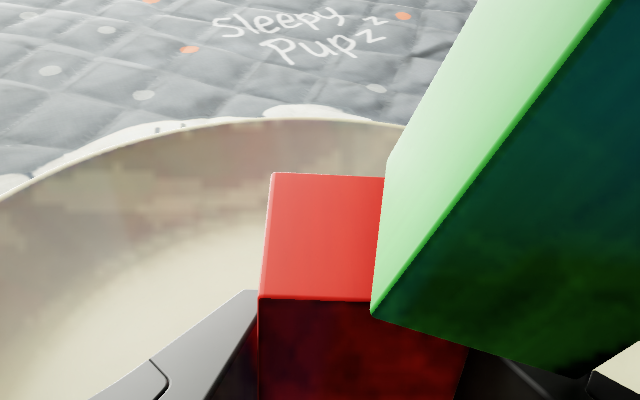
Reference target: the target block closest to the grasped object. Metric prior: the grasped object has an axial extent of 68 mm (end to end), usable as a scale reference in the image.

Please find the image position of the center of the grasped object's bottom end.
(472, 261)

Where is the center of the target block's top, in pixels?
(364, 228)

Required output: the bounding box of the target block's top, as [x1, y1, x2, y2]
[255, 167, 486, 308]

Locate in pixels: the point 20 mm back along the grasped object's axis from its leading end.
(558, 166)

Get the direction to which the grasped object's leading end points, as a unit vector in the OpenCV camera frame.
[-0.30, 0.61, 0.73]

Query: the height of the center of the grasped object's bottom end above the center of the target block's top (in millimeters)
6.1

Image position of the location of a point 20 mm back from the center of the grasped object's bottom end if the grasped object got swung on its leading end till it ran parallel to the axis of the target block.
(510, 136)

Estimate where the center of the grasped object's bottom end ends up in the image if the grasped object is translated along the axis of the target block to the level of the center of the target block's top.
(463, 292)

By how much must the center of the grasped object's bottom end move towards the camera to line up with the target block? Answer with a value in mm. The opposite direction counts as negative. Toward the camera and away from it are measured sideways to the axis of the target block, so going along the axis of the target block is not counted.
-9.2

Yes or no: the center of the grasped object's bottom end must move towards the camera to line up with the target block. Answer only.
no

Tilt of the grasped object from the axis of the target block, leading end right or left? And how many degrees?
16 deg left

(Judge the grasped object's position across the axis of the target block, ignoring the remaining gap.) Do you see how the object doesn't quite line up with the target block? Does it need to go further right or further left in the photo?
It needs to go further left.

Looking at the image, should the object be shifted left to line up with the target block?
Yes

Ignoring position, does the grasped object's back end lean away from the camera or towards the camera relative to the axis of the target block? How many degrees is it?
9 deg towards

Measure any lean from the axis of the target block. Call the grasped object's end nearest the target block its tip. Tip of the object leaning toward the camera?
No

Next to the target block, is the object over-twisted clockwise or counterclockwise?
clockwise

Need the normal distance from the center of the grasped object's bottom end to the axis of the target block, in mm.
18.8
